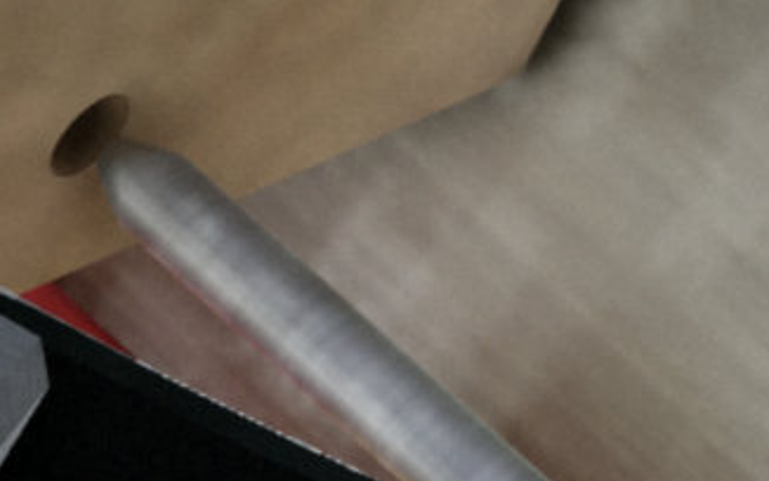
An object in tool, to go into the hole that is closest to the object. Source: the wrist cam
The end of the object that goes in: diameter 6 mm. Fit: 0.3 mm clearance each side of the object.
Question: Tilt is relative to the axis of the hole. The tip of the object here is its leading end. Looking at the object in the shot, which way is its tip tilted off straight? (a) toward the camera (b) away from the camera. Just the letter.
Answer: b

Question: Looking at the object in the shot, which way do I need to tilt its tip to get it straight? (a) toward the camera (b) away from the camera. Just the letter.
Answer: a

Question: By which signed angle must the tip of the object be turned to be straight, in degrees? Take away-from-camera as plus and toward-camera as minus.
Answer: -4°

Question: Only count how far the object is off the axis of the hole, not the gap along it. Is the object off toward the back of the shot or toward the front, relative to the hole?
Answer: Toward the back

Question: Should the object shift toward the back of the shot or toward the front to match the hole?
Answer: Toward the front
